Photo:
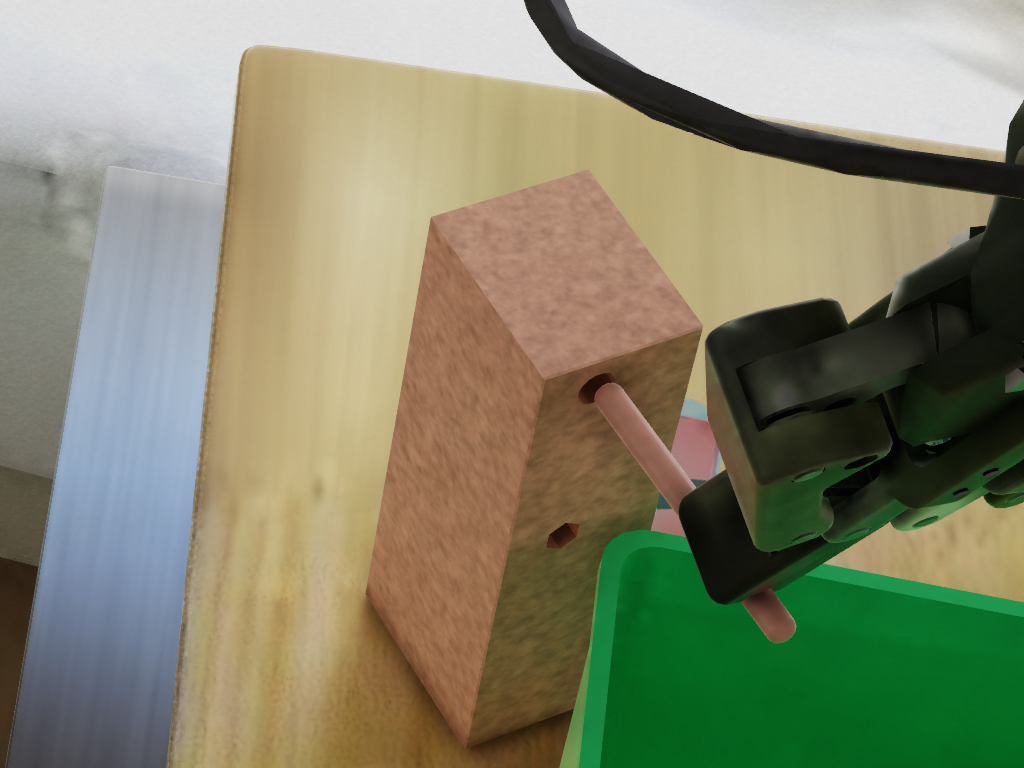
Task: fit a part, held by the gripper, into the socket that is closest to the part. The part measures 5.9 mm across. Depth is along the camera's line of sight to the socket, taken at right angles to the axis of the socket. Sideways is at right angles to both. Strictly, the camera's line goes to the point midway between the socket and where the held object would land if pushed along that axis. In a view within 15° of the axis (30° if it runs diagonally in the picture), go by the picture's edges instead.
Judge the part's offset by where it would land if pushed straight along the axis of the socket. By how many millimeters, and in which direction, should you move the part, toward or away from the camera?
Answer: 2 mm away from the camera

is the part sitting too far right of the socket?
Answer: yes
